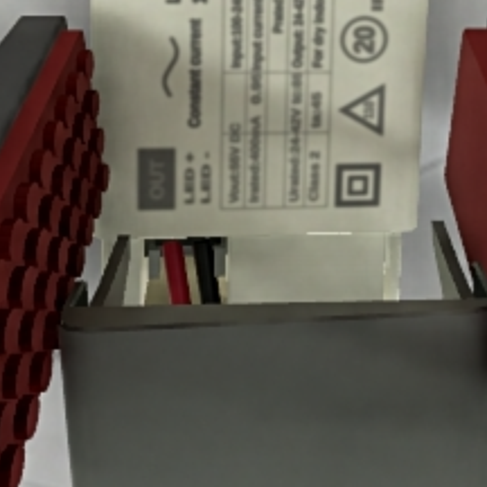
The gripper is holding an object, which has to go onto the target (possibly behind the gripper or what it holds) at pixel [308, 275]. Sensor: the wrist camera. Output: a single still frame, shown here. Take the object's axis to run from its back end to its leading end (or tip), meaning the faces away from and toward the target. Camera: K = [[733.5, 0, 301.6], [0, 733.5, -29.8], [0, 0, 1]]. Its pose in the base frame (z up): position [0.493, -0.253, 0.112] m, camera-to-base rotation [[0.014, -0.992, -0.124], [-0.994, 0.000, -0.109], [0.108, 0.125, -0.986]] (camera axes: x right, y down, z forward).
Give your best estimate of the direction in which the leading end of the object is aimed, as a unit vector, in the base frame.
[0.00, -0.09, -1.00]

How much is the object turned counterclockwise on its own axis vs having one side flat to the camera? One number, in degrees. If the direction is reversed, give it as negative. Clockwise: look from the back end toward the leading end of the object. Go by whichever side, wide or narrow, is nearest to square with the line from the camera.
3

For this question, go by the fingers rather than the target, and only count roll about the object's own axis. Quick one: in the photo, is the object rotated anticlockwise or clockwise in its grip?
It's rotated anticlockwise in its grip.

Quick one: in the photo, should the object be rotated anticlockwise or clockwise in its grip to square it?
It should be rotated clockwise in its grip.

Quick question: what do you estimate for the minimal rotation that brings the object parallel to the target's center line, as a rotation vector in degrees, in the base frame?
[5, 0, 0]

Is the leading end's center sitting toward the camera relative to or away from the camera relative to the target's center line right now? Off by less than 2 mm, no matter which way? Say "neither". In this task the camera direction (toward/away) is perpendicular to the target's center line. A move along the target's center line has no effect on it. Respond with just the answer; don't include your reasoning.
neither

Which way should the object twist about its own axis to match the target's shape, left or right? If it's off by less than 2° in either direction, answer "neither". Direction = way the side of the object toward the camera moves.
Right

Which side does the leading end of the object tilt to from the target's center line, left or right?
Right

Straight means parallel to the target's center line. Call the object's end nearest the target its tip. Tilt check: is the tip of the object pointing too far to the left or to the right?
right

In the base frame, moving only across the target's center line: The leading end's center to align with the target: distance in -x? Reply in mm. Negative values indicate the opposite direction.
0.6
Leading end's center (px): (285,320)
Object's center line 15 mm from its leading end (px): (284,419)
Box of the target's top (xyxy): [227, 223, 387, 327]
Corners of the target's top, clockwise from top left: (228,229), (387,223), (384,318), (227,327)
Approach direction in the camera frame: [-0.11, -0.12, 0.99]
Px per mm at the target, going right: 8.0
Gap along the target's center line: 10.1 mm
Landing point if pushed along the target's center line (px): (278,272)
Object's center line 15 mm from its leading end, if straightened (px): (299,417)
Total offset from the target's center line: 3.8 mm
